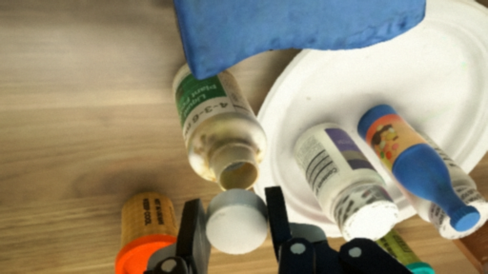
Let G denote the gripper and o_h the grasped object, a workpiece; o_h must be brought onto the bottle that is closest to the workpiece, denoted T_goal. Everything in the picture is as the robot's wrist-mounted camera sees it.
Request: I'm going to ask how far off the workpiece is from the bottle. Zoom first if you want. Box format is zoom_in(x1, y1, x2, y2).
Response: zoom_in(170, 144, 300, 274)
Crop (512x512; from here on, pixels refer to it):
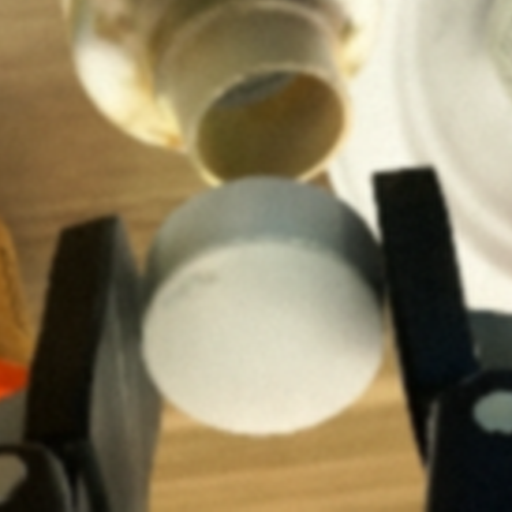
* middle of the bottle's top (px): [271, 131]
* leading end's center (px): [264, 276]
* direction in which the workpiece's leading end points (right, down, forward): [-0.02, -0.45, 0.90]
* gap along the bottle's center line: 22 mm
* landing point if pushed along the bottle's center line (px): [220, 150]
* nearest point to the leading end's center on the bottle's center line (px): [319, 256]
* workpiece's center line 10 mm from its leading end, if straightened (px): [286, 342]
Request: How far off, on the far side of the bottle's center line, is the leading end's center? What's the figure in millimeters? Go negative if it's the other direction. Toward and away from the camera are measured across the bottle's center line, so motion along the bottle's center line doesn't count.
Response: 0
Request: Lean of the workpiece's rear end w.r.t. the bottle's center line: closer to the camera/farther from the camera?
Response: closer
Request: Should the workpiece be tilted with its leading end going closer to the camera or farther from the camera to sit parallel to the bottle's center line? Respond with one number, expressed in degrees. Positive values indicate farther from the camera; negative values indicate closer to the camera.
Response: -13
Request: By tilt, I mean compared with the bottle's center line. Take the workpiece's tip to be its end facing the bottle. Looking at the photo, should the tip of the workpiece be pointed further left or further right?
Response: It should be pointed further left.
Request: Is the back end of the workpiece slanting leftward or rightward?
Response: It slants leftward.
